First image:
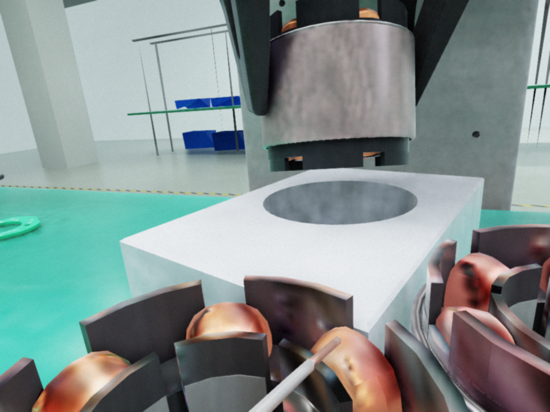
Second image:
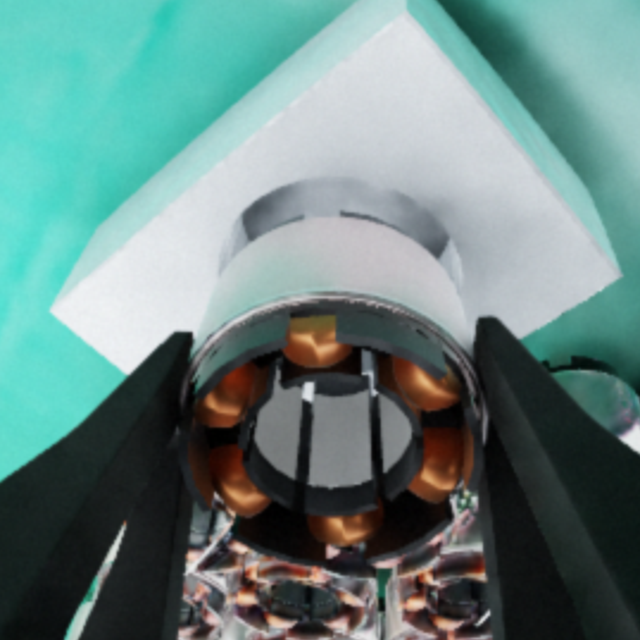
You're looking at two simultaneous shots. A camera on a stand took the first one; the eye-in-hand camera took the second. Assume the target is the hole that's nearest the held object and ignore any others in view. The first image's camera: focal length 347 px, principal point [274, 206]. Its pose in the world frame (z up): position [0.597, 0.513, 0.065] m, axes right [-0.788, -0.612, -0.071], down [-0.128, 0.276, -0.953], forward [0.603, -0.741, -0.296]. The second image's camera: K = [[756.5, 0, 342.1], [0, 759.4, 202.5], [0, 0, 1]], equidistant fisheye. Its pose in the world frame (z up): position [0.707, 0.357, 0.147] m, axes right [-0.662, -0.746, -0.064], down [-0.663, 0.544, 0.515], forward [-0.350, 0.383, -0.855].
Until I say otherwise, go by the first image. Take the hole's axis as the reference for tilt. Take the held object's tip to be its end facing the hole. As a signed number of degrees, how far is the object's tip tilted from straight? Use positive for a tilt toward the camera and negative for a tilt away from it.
+12°
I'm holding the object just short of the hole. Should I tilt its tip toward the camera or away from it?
Away from the camera.
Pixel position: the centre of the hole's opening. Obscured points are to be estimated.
[337, 198]
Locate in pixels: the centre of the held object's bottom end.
[336, 168]
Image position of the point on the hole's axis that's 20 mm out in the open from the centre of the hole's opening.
[336, 133]
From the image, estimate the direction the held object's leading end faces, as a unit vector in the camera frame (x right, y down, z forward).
[0.05, 0.99, 0.10]
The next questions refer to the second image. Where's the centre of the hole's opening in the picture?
[339, 284]
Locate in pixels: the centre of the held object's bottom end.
[335, 317]
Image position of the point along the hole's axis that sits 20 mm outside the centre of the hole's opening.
[330, 356]
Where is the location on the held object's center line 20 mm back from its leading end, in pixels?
[333, 379]
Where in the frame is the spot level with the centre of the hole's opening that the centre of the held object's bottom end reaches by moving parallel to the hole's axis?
[339, 285]
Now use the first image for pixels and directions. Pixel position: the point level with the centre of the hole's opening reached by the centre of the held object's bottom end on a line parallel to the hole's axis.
[337, 198]
